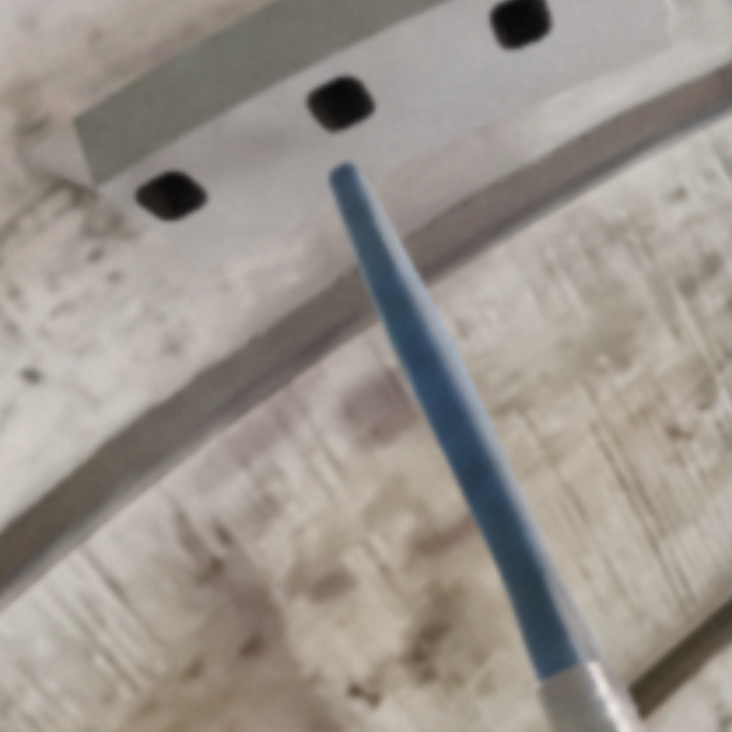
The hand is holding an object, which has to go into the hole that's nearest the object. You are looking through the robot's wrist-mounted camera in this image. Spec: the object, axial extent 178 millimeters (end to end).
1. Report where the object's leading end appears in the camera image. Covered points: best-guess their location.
(340, 167)
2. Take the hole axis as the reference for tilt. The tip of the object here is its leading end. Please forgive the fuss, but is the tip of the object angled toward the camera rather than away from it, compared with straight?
No
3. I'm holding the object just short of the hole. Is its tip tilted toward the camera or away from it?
Away from the camera.
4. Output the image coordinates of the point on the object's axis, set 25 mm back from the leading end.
(387, 267)
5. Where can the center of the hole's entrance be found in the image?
(341, 104)
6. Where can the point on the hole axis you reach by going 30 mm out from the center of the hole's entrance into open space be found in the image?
(401, 238)
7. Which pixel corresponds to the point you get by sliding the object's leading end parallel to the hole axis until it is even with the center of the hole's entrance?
(321, 122)
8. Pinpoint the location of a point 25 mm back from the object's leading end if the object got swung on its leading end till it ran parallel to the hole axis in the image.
(390, 283)
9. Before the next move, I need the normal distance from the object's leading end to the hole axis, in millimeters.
5.2
